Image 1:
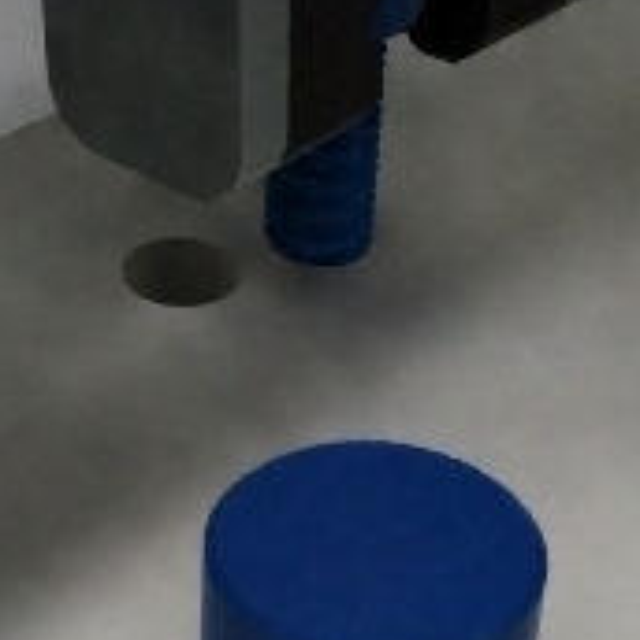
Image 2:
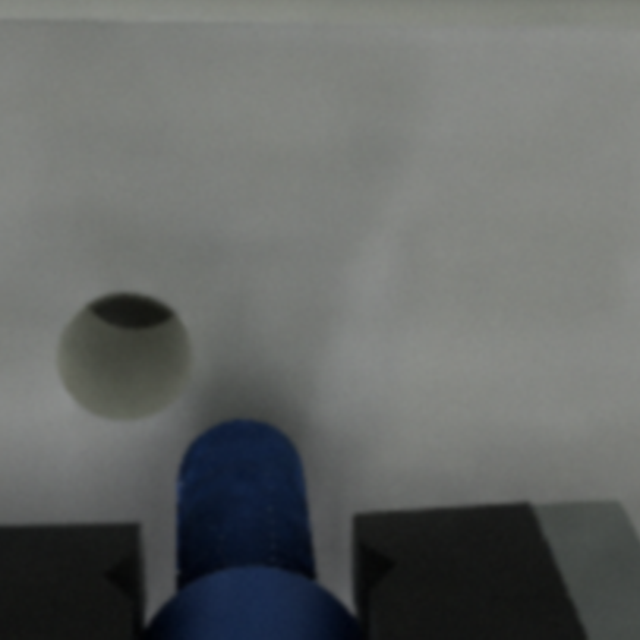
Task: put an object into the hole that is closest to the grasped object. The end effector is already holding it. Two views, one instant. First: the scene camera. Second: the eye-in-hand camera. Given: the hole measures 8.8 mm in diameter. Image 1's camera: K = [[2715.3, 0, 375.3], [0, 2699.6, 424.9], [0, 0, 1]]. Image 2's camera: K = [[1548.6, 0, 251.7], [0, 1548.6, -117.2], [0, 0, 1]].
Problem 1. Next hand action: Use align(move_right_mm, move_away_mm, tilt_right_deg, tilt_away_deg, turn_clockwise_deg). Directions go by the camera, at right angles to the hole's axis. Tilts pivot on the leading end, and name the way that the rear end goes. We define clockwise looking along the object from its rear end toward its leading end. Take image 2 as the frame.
align(-7.8, -6.4, -1, 1, 0)
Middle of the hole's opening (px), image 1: (182, 270)
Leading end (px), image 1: (317, 236)
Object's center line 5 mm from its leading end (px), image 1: (321, 180)
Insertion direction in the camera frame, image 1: [-0.07, 0.78, 0.62]
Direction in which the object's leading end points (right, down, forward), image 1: [-0.06, 0.79, 0.61]
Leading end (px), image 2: (240, 473)
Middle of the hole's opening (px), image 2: (125, 358)
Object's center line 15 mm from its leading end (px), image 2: (248, 615)
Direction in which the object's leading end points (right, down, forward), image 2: [-0.04, -0.16, 0.99]
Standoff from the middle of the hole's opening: 2.9 mm
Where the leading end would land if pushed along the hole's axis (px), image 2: (239, 449)
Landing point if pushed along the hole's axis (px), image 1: (315, 268)
